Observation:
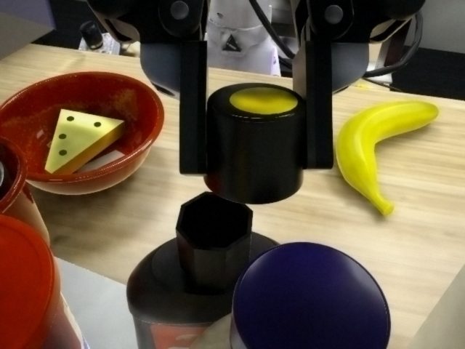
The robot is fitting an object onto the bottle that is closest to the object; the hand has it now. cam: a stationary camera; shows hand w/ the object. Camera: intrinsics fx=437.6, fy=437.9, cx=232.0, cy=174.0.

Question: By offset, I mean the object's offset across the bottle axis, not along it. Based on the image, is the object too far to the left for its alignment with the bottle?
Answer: No

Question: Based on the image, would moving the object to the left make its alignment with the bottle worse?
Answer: No

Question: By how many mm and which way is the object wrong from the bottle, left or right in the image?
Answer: 12.0 mm right

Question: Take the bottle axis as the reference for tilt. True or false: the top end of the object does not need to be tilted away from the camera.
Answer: True

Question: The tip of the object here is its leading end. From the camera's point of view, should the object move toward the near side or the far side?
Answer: Toward the near side.
